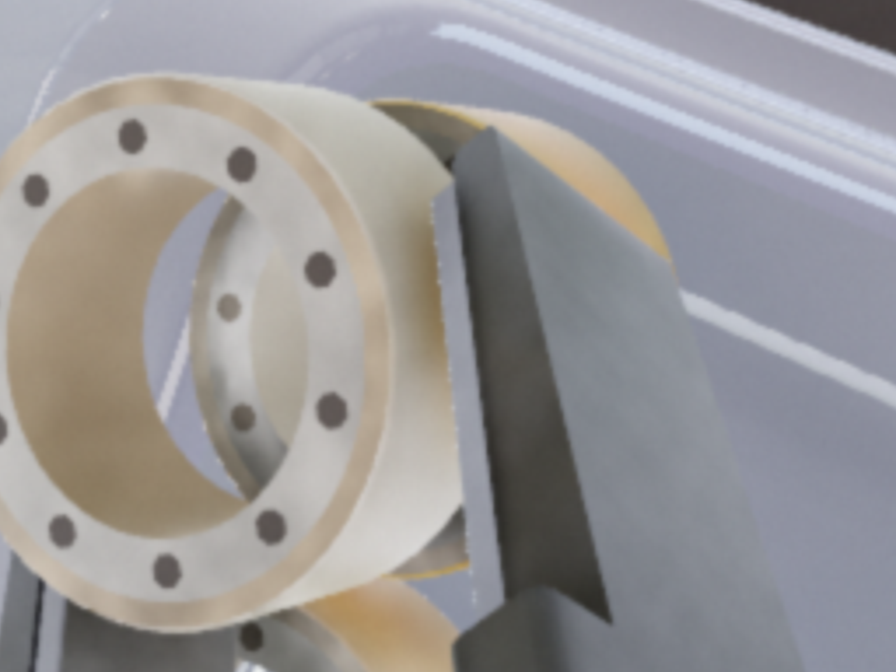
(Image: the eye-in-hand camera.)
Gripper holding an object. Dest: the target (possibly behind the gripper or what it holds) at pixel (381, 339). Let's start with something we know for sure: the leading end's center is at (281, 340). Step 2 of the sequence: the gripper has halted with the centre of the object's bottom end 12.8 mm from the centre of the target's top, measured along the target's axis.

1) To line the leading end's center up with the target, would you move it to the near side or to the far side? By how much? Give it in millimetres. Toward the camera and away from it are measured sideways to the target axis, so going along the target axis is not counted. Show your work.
Leading end at (281, 340), target at (381, 339)
Gap along the axis ≈ 12.8 mm
Pushed straight on, it lands at (362, 335)
Its miss has a component of 18.0 px to the far side
Scale that way ≈ 10.07 px/mm
Offset = 18.0 / 10.07 = 1.8 mm
=> Near side, 1.8 mm
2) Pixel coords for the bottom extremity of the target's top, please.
(396, 582)
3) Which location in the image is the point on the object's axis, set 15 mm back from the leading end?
(172, 351)
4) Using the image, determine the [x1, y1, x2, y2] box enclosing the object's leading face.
[78, 84, 509, 594]
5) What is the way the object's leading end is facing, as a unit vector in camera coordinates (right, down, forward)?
[0.50, -0.02, 0.87]
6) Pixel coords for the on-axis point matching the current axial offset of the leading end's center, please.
(300, 344)
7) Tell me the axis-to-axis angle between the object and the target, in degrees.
1 degree
